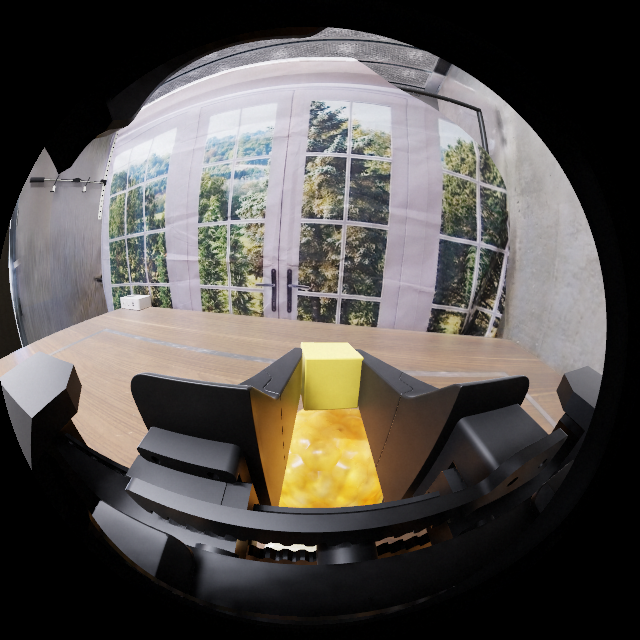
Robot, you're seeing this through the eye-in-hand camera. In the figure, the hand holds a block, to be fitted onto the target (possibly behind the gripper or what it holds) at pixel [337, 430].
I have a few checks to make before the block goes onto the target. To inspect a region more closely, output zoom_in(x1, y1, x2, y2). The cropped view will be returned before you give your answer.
zoom_in(250, 320, 390, 460)
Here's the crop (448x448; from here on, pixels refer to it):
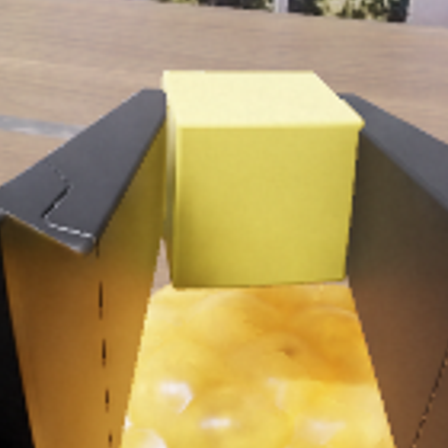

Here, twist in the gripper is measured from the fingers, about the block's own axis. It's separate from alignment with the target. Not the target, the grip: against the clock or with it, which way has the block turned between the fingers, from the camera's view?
against

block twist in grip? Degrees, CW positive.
-6°

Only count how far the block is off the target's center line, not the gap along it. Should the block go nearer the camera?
Yes

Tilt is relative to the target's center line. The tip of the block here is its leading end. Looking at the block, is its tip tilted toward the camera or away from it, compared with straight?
toward

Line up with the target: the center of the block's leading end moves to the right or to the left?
right
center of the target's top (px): (279, 354)
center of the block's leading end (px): (245, 246)
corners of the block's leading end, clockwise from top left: (158, 213), (303, 209), (346, 283), (171, 292)
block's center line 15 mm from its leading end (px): (251, 156)
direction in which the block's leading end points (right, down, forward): [-0.05, 0.99, 0.16]
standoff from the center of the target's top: 19 mm
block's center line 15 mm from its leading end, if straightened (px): (252, 162)
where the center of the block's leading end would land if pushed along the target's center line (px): (236, 336)
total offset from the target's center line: 8 mm
